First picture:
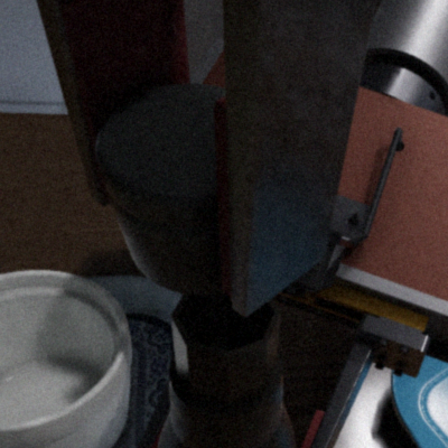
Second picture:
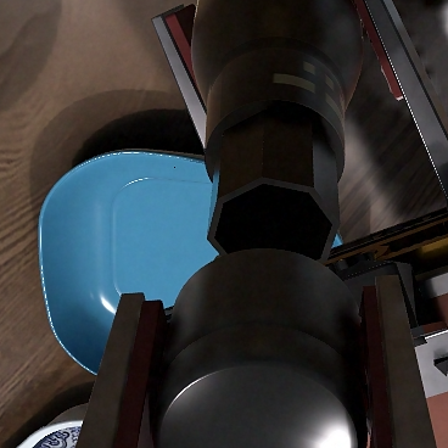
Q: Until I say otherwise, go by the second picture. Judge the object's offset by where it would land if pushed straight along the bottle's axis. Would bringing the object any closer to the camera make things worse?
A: Yes

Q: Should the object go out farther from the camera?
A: Yes

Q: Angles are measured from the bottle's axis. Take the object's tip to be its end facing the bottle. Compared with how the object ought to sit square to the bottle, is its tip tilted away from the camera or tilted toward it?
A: Away from the camera

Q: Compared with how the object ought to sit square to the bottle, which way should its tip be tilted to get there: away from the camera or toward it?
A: Toward it

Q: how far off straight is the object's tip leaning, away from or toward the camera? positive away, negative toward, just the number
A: +9°

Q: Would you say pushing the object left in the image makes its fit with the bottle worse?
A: Yes

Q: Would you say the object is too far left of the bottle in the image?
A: Yes
